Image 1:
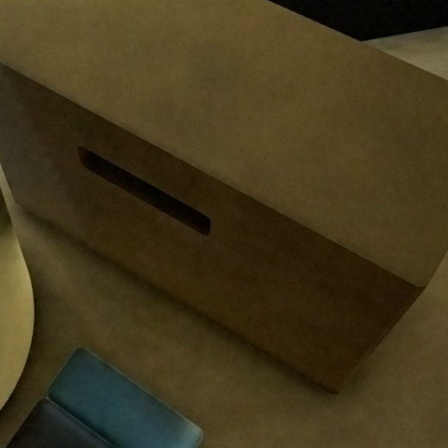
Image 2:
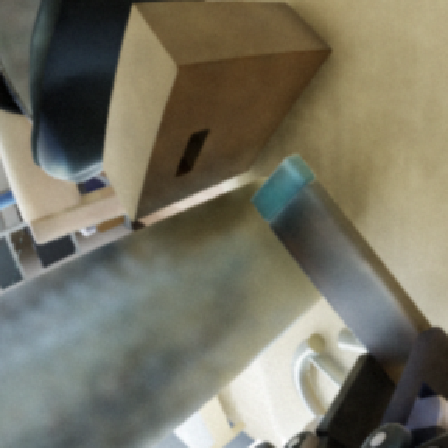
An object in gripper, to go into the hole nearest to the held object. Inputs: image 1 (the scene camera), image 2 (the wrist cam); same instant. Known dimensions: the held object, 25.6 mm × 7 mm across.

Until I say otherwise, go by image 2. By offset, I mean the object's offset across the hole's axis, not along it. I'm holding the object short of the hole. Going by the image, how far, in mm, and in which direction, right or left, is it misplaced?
18.6 mm, right
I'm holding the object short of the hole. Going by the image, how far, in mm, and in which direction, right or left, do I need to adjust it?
18.6 mm, left
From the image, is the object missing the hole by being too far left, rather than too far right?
No
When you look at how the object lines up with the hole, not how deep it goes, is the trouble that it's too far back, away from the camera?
No
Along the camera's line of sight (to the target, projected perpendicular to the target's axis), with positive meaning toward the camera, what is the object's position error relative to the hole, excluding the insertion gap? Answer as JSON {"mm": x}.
{"mm": 7.2}
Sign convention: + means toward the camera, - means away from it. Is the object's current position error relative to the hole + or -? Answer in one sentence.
The error is +.
